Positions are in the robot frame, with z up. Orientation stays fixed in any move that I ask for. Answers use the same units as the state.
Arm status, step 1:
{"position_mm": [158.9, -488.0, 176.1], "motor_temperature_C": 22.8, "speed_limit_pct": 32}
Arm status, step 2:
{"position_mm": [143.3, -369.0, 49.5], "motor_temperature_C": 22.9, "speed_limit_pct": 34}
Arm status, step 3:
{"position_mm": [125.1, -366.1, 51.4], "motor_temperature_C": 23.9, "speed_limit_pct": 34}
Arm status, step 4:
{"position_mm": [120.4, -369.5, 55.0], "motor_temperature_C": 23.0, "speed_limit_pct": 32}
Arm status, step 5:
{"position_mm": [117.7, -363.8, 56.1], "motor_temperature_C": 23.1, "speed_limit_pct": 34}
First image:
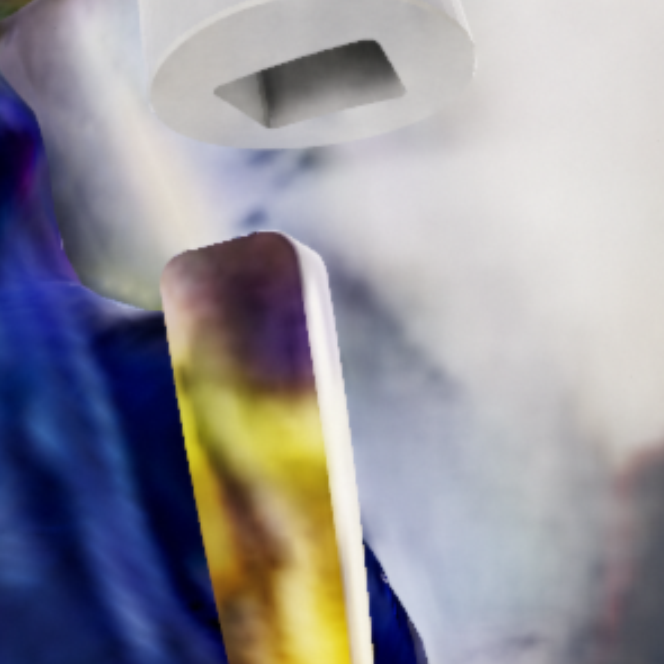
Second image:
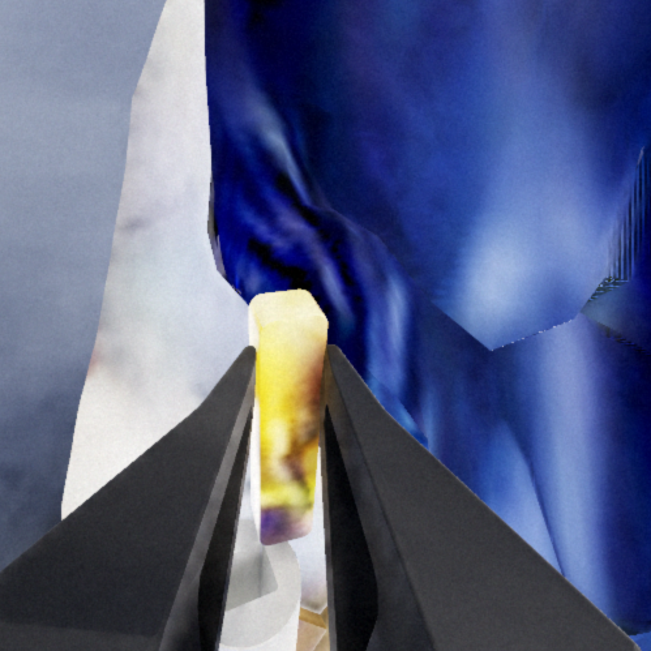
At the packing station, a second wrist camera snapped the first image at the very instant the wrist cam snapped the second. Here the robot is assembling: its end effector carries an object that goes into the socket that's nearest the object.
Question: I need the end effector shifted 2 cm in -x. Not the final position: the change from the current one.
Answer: [-20.0, 0.0, 0.0]
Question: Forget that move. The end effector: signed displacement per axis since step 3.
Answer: [-7.4, 2.3, 4.7]
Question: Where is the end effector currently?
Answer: [117.7, -363.8, 56.1]
